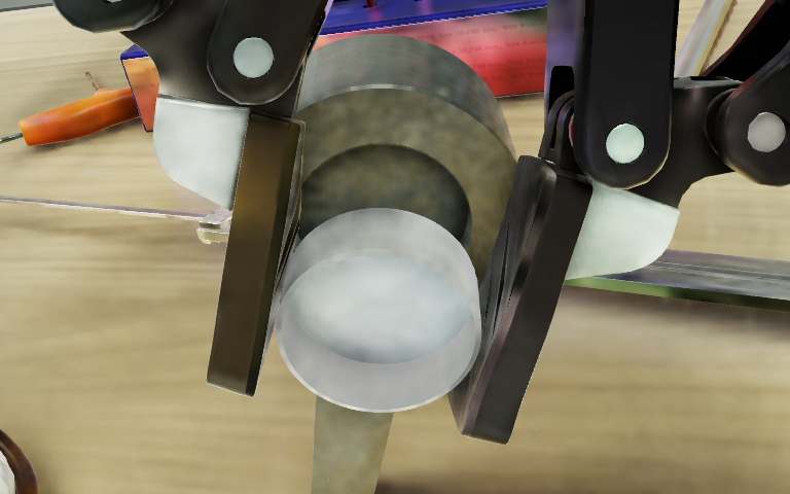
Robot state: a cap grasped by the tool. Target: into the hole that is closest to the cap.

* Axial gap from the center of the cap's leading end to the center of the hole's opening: 18.6 mm

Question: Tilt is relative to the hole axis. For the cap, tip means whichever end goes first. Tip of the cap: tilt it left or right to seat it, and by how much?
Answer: Left by 2°

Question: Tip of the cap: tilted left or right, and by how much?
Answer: Right by 2°
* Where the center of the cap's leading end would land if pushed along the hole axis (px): (380, 229)

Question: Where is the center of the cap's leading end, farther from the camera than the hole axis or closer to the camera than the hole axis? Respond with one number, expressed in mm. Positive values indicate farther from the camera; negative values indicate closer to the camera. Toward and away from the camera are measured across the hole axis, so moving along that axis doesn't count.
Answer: 0.2

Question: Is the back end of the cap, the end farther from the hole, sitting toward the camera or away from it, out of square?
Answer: Away from it
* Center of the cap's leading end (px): (381, 286)
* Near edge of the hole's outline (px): (379, 143)
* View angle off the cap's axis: 35°
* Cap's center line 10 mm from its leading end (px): (378, 328)
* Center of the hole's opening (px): (381, 228)
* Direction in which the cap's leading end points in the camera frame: [0.02, -0.55, 0.83]
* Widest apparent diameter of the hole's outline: 182 px
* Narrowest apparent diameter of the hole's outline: 163 px

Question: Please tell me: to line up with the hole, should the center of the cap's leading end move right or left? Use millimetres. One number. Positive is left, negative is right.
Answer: -0.1

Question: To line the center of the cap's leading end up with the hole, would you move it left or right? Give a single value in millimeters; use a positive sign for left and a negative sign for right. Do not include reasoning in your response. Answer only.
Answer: -0.1
